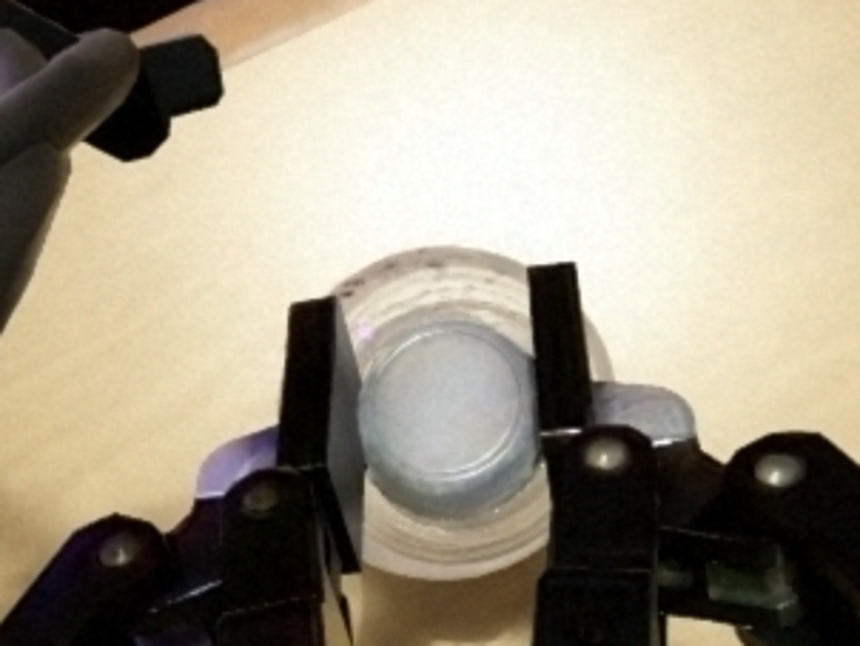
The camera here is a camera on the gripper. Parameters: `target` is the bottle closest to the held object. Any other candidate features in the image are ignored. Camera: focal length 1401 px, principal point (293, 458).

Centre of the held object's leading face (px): (454, 424)
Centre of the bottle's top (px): (428, 403)
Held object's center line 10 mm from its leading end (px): (445, 406)
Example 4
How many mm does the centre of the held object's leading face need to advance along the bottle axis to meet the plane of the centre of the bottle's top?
Hard to tell when looking along the axis: about 0 to 18 mm. A look from the side would help.
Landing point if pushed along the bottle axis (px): (455, 425)
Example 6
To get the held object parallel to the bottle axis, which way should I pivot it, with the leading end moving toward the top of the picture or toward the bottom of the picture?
Up
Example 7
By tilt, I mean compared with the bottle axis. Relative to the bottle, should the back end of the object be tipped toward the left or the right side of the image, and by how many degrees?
Toward the right side, 5 degrees
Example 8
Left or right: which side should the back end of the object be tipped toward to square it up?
Right
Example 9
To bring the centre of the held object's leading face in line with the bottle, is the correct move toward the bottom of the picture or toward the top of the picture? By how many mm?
Up, 3.4 mm
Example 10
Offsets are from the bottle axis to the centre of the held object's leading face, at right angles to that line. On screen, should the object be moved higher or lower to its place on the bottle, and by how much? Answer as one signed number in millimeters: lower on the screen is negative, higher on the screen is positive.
+3.4 mm
